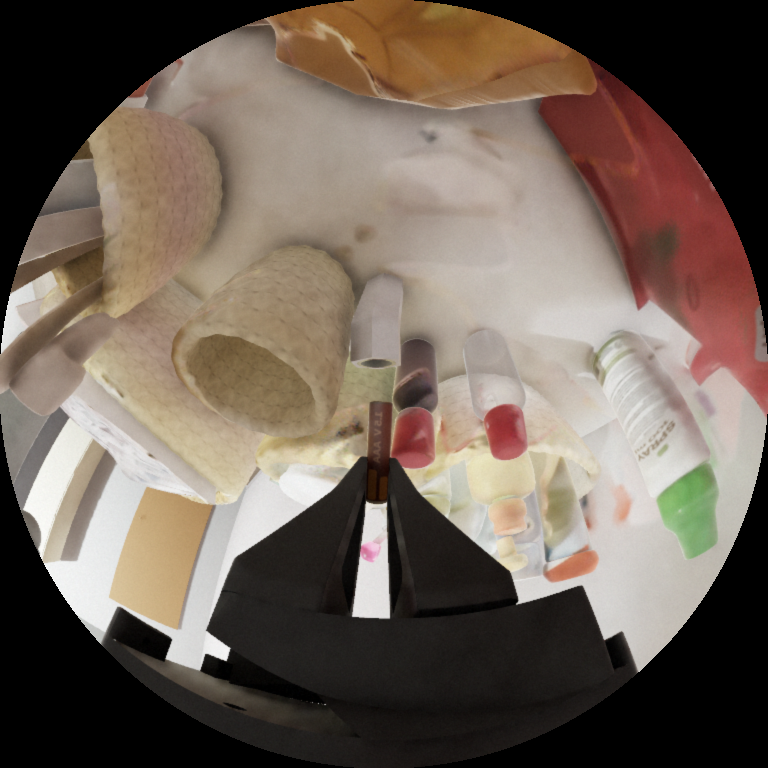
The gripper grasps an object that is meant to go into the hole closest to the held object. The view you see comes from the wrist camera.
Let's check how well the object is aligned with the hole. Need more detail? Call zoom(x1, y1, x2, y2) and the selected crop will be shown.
zoom(290, 320, 470, 500)
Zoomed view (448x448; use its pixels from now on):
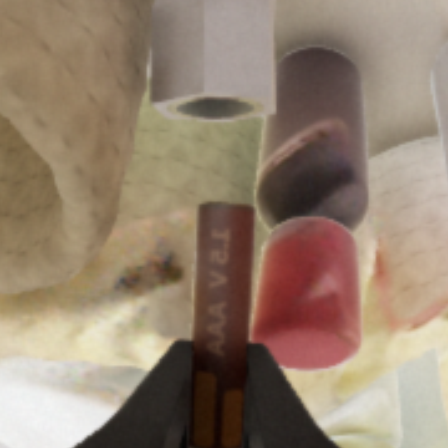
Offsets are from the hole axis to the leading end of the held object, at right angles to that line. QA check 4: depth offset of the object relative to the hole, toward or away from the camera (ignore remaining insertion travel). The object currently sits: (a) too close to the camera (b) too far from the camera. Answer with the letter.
a
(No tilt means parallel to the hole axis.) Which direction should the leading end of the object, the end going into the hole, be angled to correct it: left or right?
left
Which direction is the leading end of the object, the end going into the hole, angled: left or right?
right
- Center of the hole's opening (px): (215,108)
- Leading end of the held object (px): (226,204)
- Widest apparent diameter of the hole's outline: 79 px
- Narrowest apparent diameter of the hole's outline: 18 px
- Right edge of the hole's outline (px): (255,108)
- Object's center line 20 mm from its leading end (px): (221,320)
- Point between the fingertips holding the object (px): (219,367)
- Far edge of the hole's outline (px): (215,117)
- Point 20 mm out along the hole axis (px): (216,216)
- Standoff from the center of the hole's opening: 18.4 mm
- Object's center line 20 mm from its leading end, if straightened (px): (227,320)
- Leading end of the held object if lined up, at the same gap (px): (216,207)
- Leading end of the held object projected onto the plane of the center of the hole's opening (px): (225,100)
